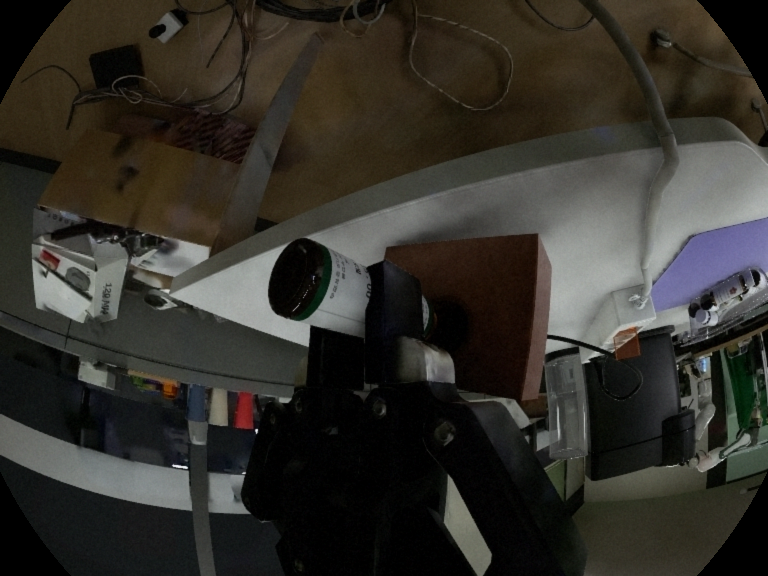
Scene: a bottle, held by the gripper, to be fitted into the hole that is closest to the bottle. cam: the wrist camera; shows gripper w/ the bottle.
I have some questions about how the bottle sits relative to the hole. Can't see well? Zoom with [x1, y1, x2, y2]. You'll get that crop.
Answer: [210, 100, 530, 420]
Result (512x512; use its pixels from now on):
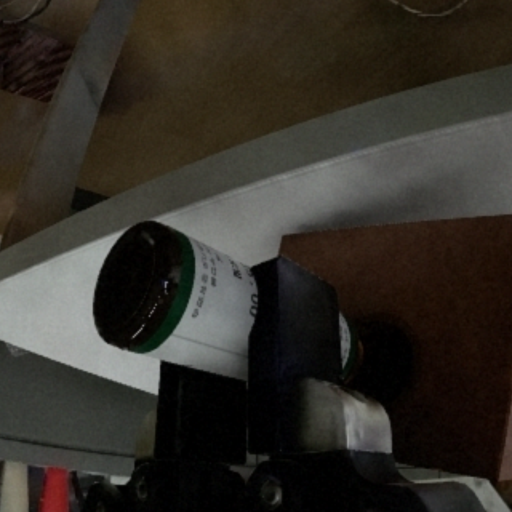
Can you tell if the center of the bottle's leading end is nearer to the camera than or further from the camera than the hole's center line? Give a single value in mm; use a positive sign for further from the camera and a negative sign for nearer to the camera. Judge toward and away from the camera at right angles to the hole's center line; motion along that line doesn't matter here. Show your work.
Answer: Leading end at (338, 357), hole at (372, 364)
Gap along the axis ≈ 10.5 mm
Pushed straight in, it lands at (357, 365)
Its miss has a component of 13.0 px further from the camera
Scale that way ≈ 2.85 px/mm
Offset = 13.0 / 2.85 = 4.6 mm
So: 4.6
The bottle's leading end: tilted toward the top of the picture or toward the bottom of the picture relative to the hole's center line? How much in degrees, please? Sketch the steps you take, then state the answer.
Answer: Leading end at (338, 357)
50 mm back along its center line: (207, 310)
If it were straight, that would be at (208, 302)
The difference has a component of 7.6 px toward the bottom of the picture
At about 4.91 px/mm, that's 7.6 / 4.91 = 1.5 mm
Its tail end leans asin(1.5 / 50) = 2° that way, so its leading end points toward the top of the picture
So: Up, 2°
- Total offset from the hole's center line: 5.0 mm
